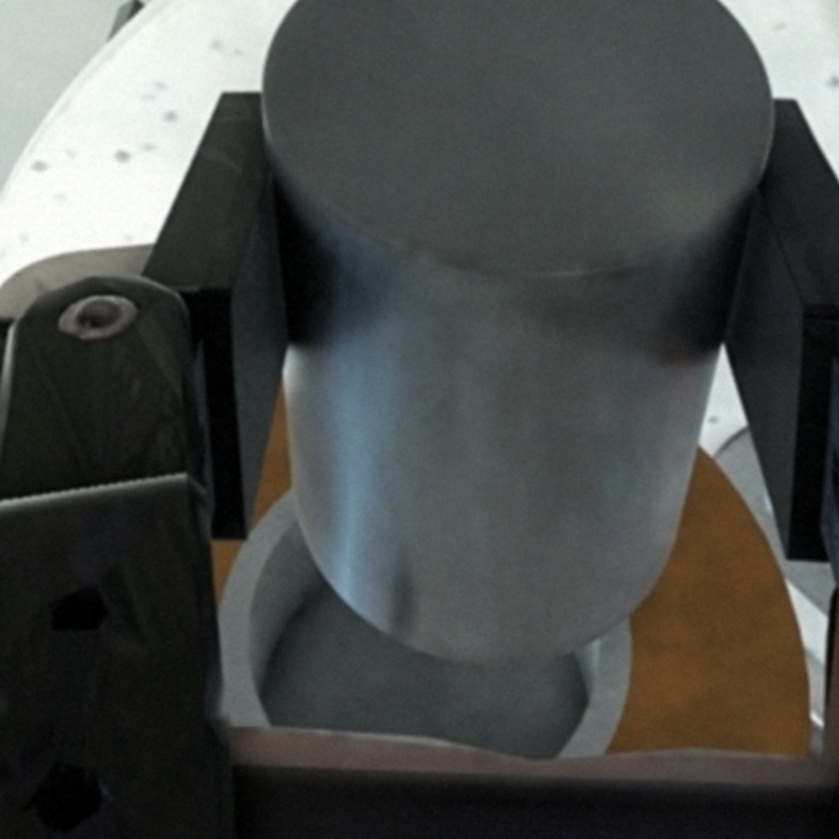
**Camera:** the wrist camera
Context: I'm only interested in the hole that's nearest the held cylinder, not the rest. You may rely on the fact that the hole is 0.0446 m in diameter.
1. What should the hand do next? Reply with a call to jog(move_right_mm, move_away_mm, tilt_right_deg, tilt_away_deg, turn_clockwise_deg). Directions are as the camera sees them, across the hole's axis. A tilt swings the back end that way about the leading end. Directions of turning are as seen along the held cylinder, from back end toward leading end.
jog(-7.2, 0.7, -1, 3, 0)
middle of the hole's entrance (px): [422, 622]
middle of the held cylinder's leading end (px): [484, 468]
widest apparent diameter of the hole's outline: 353 px
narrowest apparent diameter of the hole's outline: 345 px
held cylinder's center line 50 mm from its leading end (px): [505, 161]
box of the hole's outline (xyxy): [248, 467, 598, 814]
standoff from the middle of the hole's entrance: 33.6 mm
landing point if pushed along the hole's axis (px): [479, 629]
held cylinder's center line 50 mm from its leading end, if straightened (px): [494, 140]
